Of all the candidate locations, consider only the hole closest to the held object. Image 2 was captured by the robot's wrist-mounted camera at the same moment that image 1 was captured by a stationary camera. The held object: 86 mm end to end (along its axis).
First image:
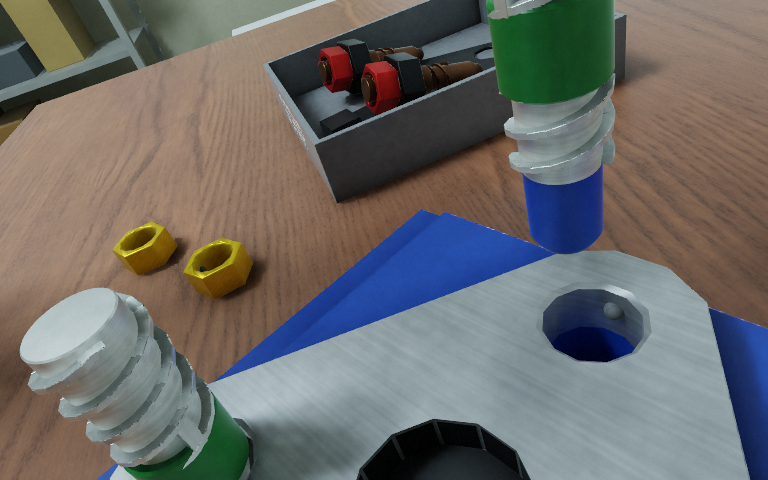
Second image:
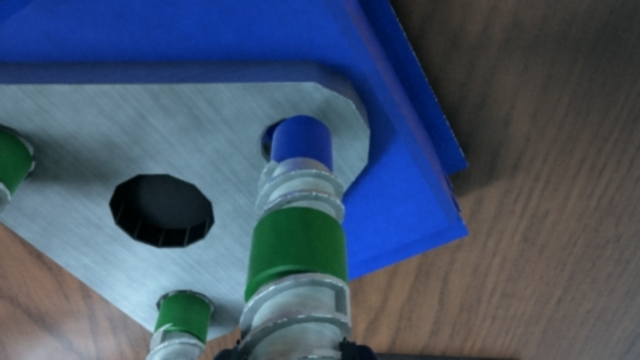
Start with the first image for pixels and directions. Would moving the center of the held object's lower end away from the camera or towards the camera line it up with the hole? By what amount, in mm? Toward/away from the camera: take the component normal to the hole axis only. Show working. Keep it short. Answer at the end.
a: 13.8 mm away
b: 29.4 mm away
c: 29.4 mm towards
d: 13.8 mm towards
The first image: leading end at [566, 235], hole at [591, 319]
The second image: leading end at [302, 134], hole at [294, 149]
Let g be the gap along the axis, d the offset away from the first image's camera, and s the offset to the right in the first image
s ≈ -4.6 mm
In the first image it looks 18.7 mm out along the axis: 0.65 g + 0.76 d + 0.02 s = 18.7
In the second image it looks -4.1 mm out along the axis: 0.59 g - 0.72 d + 0.37 s = -4.1
Solving: g = 12.8 mm, d = 13.8 mm
=> d
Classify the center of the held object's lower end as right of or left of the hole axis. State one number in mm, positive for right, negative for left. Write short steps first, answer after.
Leading end at [566, 235], hole at [591, 319]
Gap along the axis ≈ 12.8 mm
Pushed straight in, it lands at [568, 275]
Its miss has a component of 21.0 px left
Scale that way ≈ 4.6 px/mm
Offset = 21.0 / 4.6 = 4.6 mm
=> -4.6
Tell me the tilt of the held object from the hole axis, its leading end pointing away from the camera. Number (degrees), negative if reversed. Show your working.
Leading end at [566, 235]
30 mm back along its center line: [557, 120]
If it were straight, that would be at [559, 117]
The difference has a component of 2.0 px towards the camera
At about 2.51 px/mm, that's 2.0 / 2.51 = 0.8 mm
Its rear end leans asin(0.8 / 30) = 2° that way, so its leading end points away from the camera
=> 2
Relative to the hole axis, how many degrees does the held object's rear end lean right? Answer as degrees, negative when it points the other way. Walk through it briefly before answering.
Leading end at [566, 235]
30 mm back along its center line: [557, 120]
If it were straight, that would be at [559, 117]
The difference has a component of 2.4 px left
At about 5.5 px/mm, that's 2.4 / 5.5 = 0.4 mm
Its rear end leans asin(0.4 / 30) = 1° that way, so its leading end points right
=> -1
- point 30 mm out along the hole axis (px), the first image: [589, 212]
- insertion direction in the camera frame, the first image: [0.26, 0.76, 0.60]
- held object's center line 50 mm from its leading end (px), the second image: [297, 280]
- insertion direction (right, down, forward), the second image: [-0.03, -0.63, 0.77]
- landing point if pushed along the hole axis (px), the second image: [302, 109]
